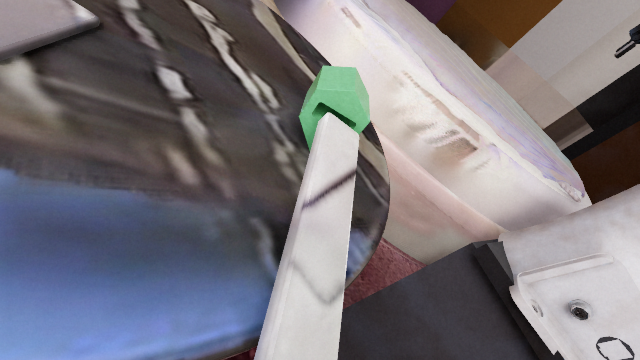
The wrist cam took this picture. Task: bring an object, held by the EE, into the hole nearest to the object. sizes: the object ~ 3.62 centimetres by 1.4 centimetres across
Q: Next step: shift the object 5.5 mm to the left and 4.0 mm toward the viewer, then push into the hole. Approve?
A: No. Swing the object's tail end 2° to the right and 6° toward the viewer, pivoting on its leading end. Turn it 8° anticlockwise, as seen from its tail end. Then make that move, and push it straight in.

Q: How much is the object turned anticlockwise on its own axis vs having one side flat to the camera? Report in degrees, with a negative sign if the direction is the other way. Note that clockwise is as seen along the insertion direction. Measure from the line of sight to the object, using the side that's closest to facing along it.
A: -32

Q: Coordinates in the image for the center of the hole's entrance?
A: [334, 119]

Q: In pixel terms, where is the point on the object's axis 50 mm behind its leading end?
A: [332, 168]

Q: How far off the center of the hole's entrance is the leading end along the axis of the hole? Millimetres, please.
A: 4.5 mm

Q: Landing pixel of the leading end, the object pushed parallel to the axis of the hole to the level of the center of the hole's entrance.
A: [339, 124]

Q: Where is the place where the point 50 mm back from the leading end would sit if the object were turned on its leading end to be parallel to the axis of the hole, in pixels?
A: [335, 163]
